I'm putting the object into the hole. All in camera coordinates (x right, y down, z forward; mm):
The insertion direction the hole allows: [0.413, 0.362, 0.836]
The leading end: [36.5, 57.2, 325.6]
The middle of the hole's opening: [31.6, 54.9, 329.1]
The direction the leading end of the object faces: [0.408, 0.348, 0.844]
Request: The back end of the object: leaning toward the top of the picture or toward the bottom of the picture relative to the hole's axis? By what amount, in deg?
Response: down, 1°
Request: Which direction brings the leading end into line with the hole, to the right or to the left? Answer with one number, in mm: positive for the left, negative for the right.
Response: 5.5
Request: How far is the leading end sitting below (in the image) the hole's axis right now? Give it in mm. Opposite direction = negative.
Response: 3.5
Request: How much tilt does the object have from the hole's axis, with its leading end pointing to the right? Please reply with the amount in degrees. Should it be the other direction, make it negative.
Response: 0
